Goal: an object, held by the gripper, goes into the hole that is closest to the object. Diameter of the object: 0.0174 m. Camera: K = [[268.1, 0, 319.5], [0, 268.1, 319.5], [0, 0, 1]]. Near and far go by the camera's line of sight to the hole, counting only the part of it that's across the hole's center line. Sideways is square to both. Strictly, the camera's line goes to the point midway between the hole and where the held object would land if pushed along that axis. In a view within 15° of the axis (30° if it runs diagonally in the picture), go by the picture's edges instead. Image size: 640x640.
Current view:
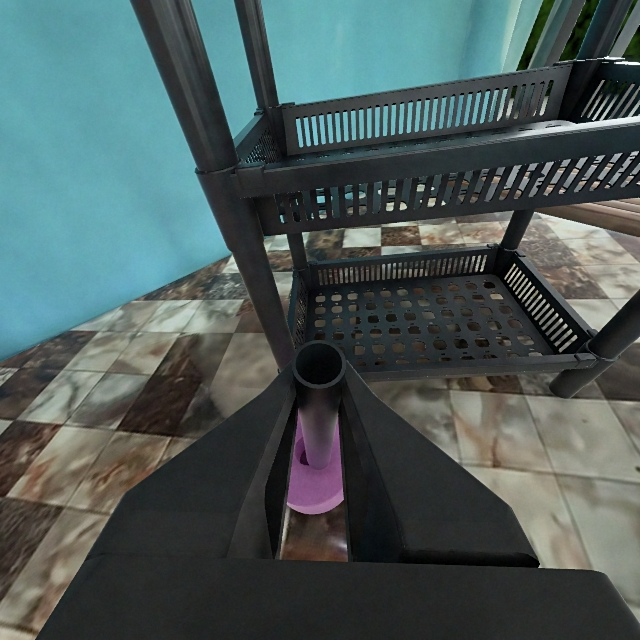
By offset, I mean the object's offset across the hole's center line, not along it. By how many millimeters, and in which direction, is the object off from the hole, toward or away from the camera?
9 mm toward the camera

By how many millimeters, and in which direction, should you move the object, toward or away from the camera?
9 mm away from the camera

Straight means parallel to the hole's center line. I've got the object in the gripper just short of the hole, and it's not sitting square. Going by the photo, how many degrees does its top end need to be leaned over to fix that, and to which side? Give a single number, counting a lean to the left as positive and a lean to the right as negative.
4°

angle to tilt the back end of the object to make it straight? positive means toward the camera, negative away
-8°

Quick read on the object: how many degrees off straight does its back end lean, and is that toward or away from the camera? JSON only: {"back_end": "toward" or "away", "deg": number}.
{"back_end": "toward", "deg": 8}

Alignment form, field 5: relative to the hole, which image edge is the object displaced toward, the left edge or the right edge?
Right edge

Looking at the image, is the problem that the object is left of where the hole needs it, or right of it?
It's right of it.

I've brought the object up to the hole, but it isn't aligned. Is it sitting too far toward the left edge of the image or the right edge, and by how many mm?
The right edge, 5 mm
